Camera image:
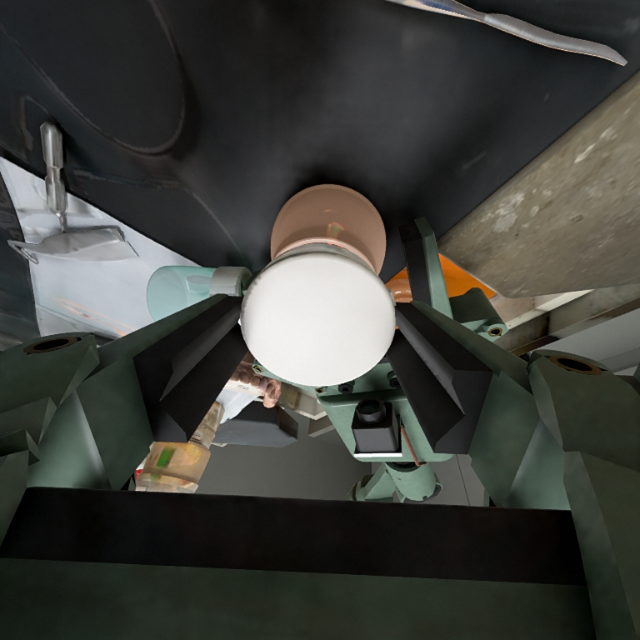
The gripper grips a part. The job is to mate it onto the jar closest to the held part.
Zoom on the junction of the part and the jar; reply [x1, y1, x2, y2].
[170, 160, 410, 400]
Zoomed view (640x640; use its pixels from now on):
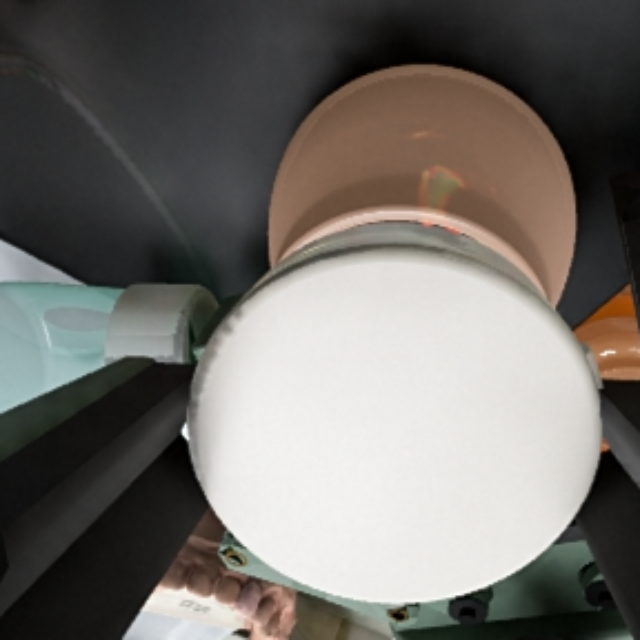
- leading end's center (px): (396,397)
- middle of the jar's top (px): (404,343)
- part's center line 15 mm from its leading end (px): (394,446)
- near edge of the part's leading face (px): (420,222)
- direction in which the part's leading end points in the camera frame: [0.02, -0.50, 0.86]
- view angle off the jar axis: 39°
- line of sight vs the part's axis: 28°
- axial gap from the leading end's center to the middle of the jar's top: 11 mm
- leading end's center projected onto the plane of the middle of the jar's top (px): (402,356)
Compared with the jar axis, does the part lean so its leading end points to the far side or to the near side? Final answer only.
far side
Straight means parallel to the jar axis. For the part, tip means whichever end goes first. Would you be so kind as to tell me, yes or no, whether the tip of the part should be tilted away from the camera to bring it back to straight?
No
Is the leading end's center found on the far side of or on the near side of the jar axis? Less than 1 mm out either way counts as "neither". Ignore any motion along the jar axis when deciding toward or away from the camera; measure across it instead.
far side
